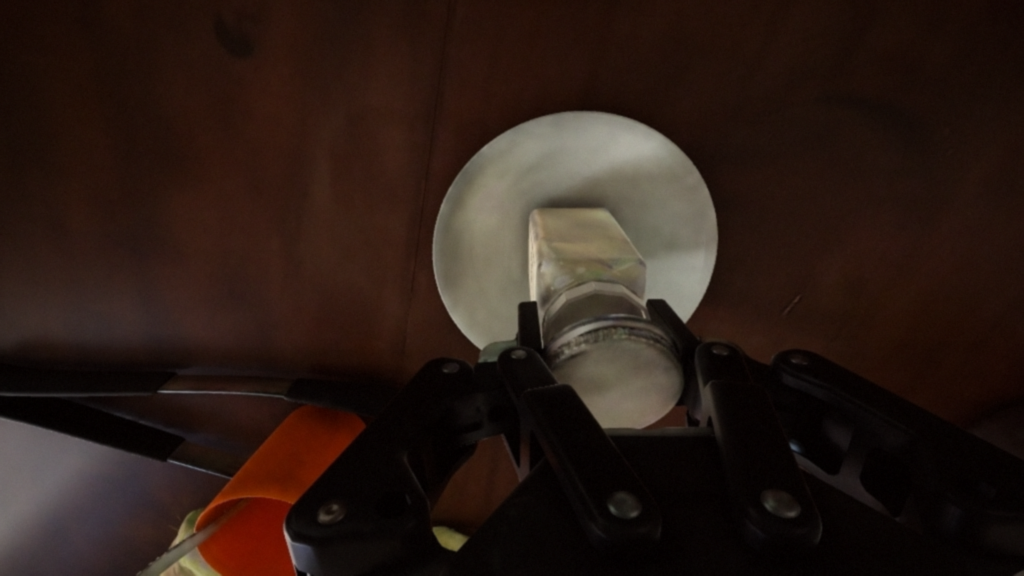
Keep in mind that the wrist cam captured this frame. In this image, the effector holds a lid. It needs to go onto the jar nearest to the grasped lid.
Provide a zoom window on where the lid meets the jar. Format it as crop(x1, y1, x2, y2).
crop(500, 250, 730, 480)
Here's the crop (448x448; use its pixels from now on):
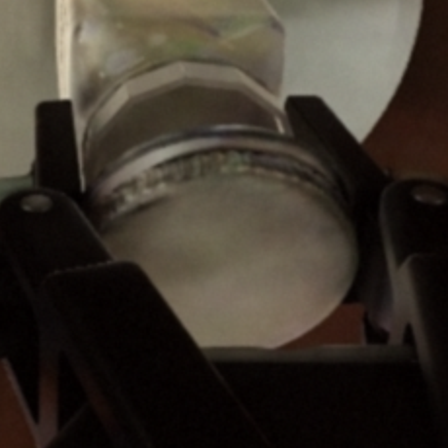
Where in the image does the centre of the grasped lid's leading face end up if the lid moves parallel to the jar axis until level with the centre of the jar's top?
[190, 176]
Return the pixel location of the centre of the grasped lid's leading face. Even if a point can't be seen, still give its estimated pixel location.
[207, 229]
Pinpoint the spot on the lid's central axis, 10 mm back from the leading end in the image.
[218, 277]
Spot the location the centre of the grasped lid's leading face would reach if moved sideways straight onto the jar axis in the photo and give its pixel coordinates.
[209, 227]
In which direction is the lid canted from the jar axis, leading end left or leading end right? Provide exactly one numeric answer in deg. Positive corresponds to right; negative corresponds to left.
4
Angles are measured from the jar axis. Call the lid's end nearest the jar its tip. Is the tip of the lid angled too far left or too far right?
Too far right
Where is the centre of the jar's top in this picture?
[192, 174]
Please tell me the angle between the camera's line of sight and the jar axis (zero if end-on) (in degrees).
33
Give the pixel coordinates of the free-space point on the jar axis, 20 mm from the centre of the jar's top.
[213, 241]
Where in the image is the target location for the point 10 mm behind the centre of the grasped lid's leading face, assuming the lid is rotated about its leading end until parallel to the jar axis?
[219, 268]
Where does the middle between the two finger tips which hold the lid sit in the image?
[172, 137]
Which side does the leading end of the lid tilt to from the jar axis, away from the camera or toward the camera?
toward
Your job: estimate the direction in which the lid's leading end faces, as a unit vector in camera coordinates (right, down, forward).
[0.00, -0.58, 0.82]
